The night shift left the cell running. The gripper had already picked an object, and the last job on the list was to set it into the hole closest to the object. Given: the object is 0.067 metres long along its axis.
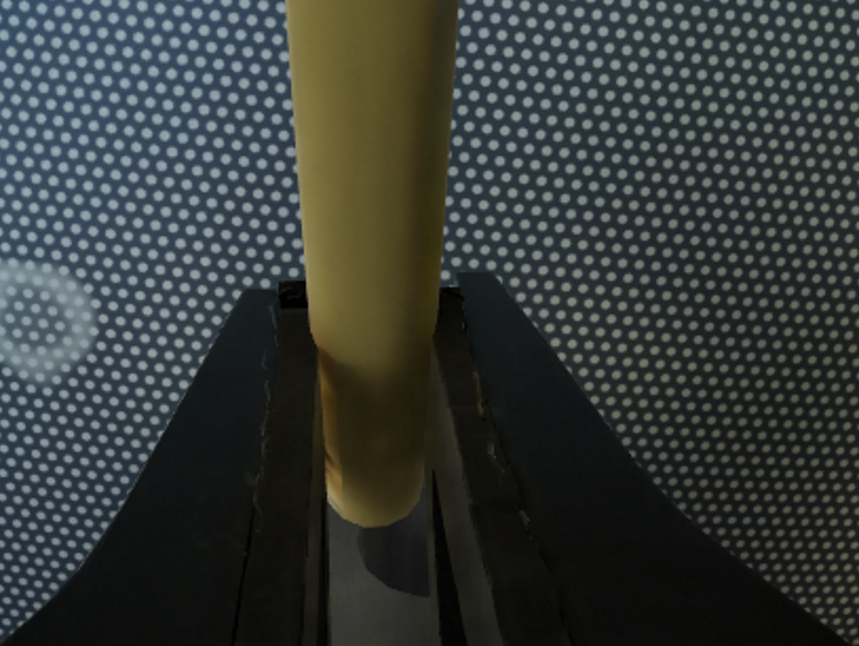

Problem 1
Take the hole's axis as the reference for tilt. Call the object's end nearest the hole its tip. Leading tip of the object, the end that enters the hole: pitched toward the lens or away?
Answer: Away
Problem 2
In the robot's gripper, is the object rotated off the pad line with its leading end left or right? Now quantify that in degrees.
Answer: 0 deg
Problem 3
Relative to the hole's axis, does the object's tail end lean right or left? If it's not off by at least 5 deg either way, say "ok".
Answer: ok
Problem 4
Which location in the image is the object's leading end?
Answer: (373, 491)
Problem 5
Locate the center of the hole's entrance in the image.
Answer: (432, 539)
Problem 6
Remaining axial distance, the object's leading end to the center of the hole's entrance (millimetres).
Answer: 5.9 mm
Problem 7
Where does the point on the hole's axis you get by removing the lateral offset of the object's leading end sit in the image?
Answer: (432, 491)
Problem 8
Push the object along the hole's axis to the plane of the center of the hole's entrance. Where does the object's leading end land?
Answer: (375, 539)
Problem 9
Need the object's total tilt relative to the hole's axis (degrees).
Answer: 24 deg
